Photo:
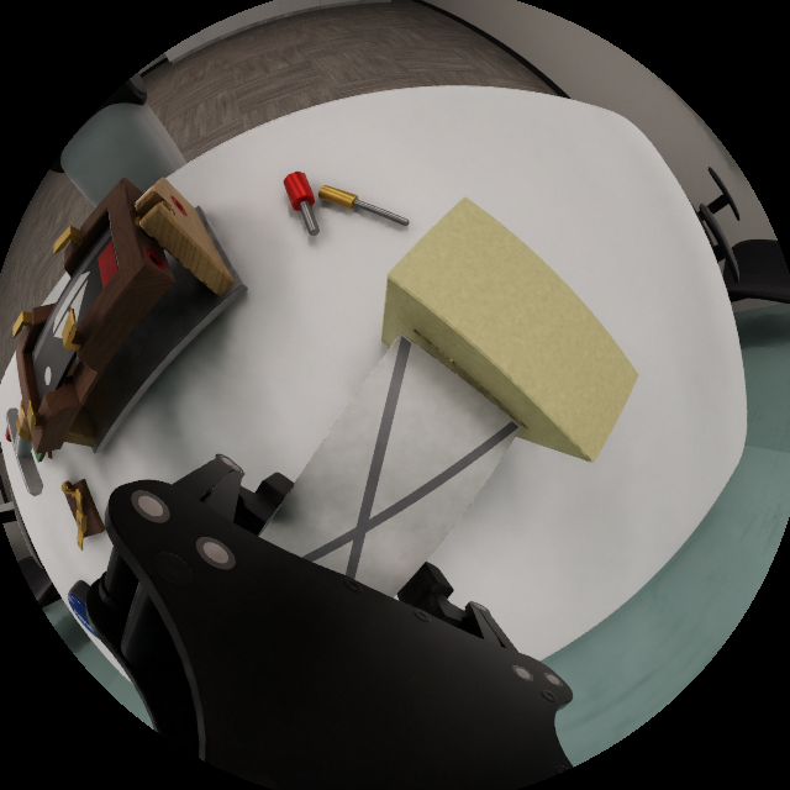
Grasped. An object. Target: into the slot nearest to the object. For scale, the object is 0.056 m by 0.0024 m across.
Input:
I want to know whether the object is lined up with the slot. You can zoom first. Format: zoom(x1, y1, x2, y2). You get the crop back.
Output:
zoom(250, 280, 630, 660)
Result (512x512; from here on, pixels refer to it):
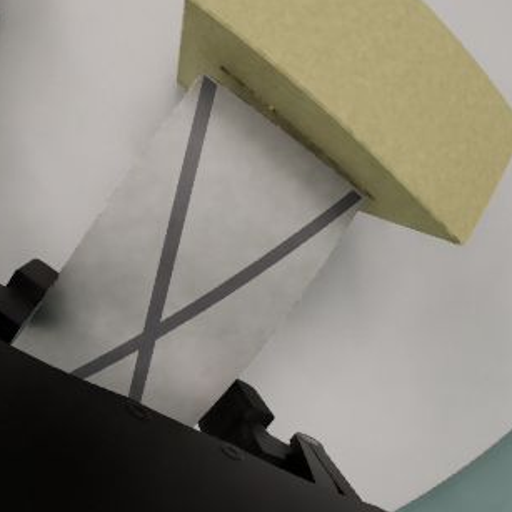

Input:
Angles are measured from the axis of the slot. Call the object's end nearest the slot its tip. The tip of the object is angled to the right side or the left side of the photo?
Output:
It is angled to the left side.

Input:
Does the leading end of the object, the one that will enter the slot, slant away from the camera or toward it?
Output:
away
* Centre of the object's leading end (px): (290, 136)
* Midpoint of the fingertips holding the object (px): (131, 357)
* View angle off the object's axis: 75°
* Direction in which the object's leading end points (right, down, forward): [0.58, -0.81, 0.08]
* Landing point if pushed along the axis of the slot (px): (295, 129)
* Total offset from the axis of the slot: 3.3 mm
